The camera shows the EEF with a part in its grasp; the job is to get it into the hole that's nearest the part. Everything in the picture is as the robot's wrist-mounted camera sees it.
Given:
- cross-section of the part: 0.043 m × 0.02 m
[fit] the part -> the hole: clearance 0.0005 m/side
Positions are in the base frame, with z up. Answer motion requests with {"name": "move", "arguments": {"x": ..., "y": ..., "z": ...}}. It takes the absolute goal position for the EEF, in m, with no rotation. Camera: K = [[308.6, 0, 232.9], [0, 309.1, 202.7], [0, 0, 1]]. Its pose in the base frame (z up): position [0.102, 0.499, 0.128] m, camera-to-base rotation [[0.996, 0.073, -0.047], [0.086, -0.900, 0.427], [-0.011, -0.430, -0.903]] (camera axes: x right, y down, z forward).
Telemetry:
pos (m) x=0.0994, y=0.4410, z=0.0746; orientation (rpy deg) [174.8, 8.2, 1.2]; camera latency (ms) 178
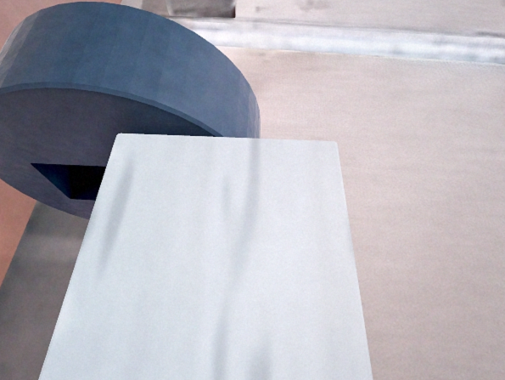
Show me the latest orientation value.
[174.8, 8.2, 1.2]
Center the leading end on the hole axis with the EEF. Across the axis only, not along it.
{"name": "move", "arguments": {"x": 0.0700, "y": 0.4403, "z": 0.0561}}
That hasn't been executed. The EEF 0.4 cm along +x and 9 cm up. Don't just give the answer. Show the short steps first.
Now at x=0.0994, y=0.4410, z=0.0746
Move by x=0.0040, y=0.0000, z=0.0900
x: 0.0994 + 0.0040 = 0.1034
y: 0.4410 + 0.0000 = 0.4410
z: 0.0746 + 0.0900 = 0.1646
Answer: {"name": "move", "arguments": {"x": 0.1034, "y": 0.4410, "z": 0.1646}}
